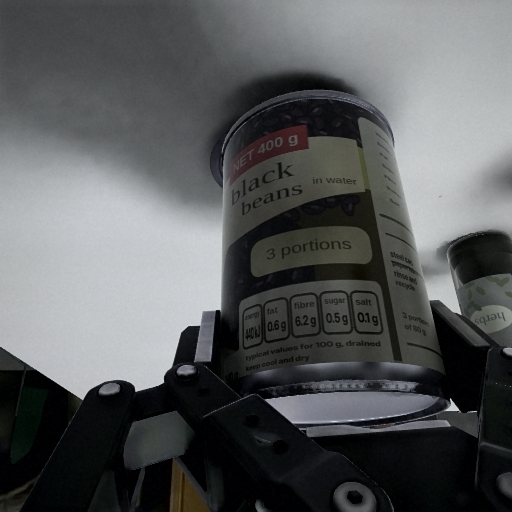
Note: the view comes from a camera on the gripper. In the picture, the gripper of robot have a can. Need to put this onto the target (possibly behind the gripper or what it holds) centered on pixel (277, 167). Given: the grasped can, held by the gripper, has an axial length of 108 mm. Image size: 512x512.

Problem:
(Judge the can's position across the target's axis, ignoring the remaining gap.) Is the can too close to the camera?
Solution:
Yes.

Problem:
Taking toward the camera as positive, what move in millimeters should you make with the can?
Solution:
-18.6 mm

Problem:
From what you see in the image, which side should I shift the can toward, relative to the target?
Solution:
The left
